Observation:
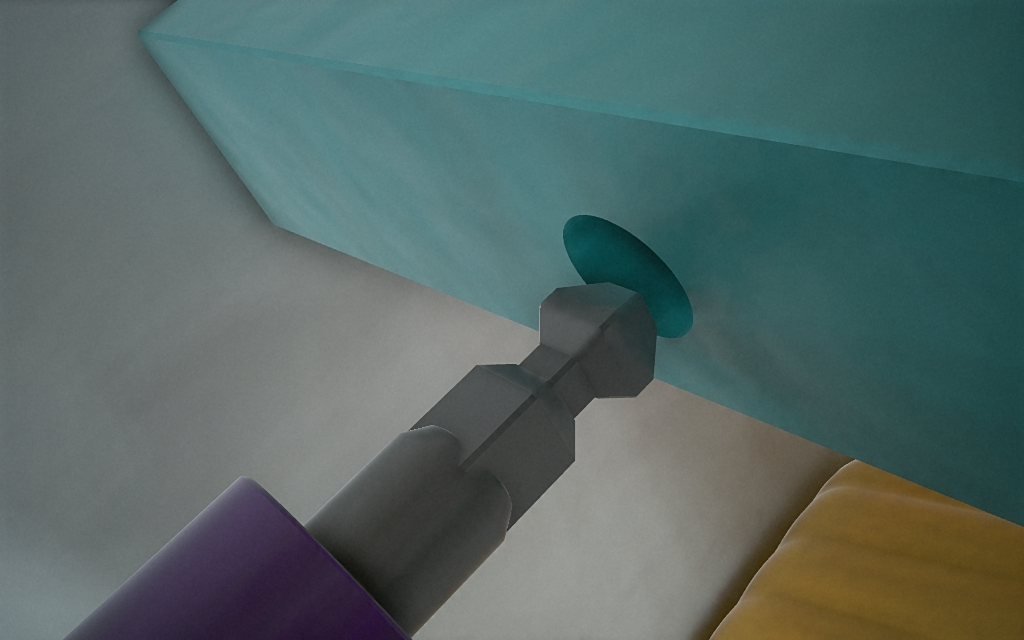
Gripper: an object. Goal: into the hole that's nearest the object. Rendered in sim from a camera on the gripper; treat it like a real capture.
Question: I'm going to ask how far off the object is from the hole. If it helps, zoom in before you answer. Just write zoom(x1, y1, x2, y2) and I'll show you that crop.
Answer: zoom(270, 50, 860, 640)
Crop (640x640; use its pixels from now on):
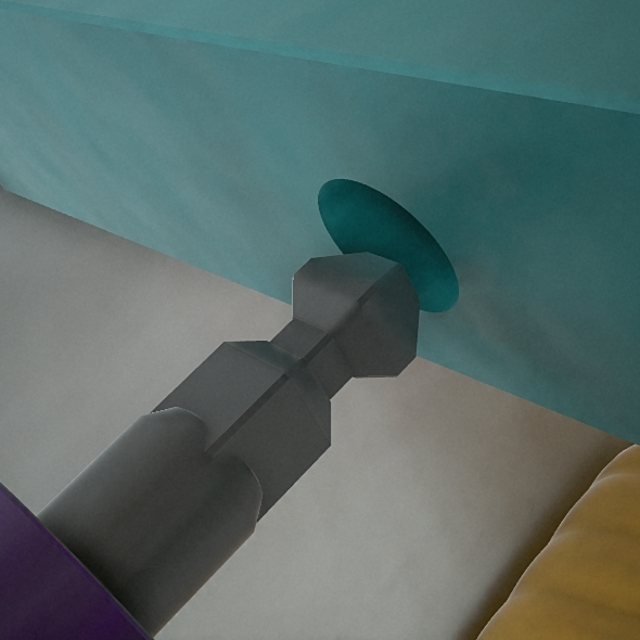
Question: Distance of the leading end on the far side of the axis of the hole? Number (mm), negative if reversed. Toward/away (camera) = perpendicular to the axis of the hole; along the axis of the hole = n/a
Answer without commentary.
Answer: 0
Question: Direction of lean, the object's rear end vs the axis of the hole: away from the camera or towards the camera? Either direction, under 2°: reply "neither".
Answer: neither
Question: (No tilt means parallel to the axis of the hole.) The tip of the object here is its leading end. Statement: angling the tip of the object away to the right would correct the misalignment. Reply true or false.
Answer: false
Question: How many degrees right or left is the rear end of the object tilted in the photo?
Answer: 2° left.
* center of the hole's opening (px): [386, 247]
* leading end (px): [395, 274]
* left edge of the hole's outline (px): [320, 187]
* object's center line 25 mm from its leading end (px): [89, 581]
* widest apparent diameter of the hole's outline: 178 px
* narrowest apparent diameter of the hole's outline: 77 px
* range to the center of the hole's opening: 7.0 cm
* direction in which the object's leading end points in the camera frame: [0.69, -0.66, 0.31]
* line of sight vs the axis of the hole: 64°
